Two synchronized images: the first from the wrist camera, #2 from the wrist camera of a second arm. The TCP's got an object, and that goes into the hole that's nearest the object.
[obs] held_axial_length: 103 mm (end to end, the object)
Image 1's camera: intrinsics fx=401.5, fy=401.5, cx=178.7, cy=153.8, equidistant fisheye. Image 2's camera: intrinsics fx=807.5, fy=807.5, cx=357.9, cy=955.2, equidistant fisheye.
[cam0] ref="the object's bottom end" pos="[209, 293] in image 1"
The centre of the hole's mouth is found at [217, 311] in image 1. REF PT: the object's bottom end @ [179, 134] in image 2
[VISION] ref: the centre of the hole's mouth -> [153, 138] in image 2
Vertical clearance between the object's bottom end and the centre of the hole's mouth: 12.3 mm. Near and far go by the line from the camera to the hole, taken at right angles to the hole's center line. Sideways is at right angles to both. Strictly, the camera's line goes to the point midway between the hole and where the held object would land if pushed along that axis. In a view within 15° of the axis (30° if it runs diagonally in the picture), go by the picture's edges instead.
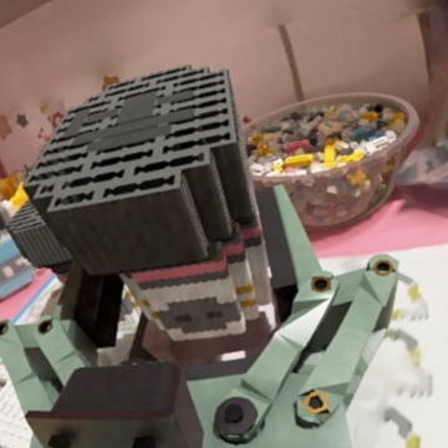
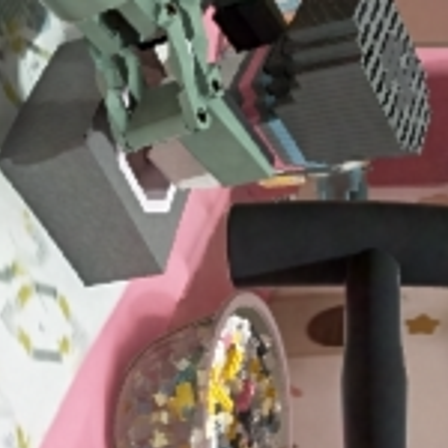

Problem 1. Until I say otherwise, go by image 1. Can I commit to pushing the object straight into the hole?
No. Swing the object's rear end 13.0 degrees away from the viewer, pivoting on its leading end. Then guide it straight in.
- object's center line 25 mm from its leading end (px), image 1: [196, 260]
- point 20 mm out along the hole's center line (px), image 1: [205, 282]
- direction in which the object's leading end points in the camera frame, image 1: [0.28, 0.81, 0.52]
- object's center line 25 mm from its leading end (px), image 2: [229, 120]
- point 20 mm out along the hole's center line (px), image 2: [195, 131]
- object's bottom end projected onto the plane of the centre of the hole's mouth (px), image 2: [153, 139]
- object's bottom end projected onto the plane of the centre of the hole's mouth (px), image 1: [216, 310]
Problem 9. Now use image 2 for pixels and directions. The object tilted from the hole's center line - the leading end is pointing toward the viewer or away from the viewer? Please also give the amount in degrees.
10.7 degrees away
